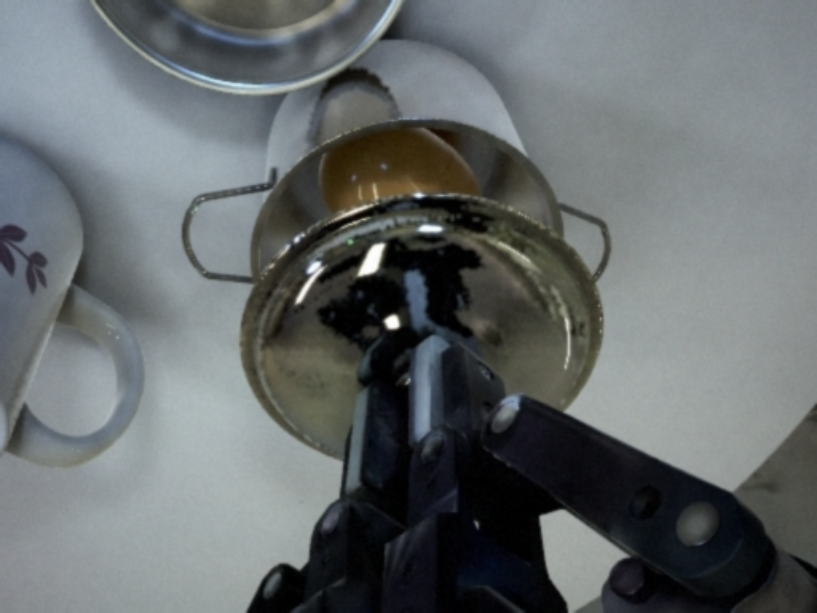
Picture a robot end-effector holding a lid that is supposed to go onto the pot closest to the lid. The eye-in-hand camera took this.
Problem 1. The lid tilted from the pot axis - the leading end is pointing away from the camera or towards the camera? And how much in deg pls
Away, 1°

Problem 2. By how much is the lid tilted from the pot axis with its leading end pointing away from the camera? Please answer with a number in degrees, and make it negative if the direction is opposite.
1

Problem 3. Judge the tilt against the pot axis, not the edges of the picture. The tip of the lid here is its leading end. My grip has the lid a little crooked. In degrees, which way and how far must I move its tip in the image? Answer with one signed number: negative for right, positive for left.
2°

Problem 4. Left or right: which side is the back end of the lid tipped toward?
Left
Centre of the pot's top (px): (409, 263)
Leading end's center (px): (423, 350)
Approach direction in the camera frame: [-0.10, -0.63, 0.77]
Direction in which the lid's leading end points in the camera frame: [-0.06, -0.61, 0.79]
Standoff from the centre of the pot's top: 0.0390 m
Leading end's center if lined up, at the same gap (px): (424, 350)
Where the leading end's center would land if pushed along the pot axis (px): (408, 264)
